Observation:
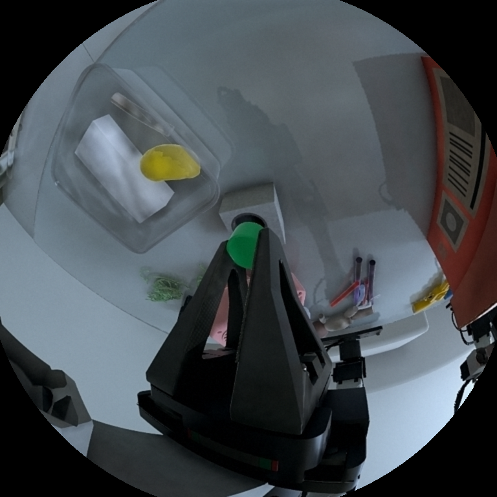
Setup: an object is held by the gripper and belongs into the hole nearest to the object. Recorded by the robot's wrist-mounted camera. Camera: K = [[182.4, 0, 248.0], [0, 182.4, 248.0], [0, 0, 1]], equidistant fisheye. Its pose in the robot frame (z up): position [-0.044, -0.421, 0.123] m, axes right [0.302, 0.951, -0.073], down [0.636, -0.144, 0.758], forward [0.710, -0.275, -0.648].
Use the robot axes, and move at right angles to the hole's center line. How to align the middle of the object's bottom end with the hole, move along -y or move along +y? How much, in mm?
8 mm -y

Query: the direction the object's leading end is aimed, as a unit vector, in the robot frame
[0.23, 0.13, -0.97]

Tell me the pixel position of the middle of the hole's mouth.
[249, 227]

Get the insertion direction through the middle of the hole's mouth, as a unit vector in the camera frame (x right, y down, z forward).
[0.07, -0.76, 0.65]

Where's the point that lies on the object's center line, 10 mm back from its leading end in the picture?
[247, 250]

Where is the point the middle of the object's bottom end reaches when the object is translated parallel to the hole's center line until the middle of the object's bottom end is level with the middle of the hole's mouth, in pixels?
[254, 208]

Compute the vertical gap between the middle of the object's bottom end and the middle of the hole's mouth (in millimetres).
28

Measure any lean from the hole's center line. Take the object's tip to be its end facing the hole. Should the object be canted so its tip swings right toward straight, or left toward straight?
Left

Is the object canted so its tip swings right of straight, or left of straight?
Right

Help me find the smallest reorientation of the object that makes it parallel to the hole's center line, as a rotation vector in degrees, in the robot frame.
[-7, 13, 0]

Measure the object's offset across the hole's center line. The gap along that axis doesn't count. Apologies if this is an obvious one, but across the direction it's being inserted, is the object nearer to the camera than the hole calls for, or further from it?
nearer

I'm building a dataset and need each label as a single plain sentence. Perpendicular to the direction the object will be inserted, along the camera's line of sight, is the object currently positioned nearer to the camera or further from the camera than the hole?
It is positioned nearer to the camera.

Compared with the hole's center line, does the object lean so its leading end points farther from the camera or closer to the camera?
Farther

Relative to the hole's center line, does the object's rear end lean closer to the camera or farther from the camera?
Closer

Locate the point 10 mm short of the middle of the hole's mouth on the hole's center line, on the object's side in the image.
[248, 237]
